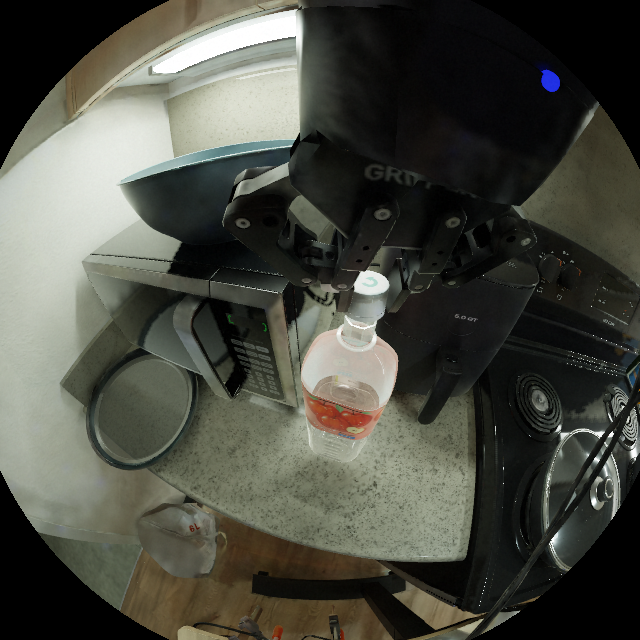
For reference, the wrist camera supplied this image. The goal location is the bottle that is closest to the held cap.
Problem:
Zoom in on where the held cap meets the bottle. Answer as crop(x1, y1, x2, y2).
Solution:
crop(310, 250, 410, 350)
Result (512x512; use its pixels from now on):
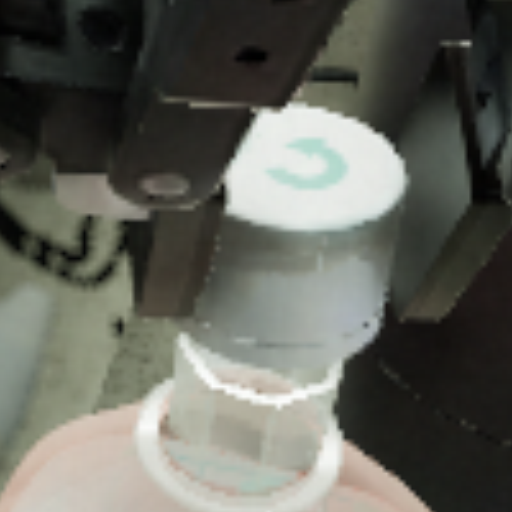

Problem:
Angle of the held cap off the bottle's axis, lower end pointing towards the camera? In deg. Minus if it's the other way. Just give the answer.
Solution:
+1

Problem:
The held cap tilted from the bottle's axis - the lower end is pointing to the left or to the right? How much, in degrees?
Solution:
1° right
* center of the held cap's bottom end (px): (272, 296)
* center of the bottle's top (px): (265, 342)
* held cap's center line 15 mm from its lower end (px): (285, 210)
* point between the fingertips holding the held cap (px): (286, 253)
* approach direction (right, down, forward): [-0.01, 0.71, 0.71]
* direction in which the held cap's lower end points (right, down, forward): [0.00, 0.72, 0.69]
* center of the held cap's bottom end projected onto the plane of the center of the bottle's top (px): (264, 343)
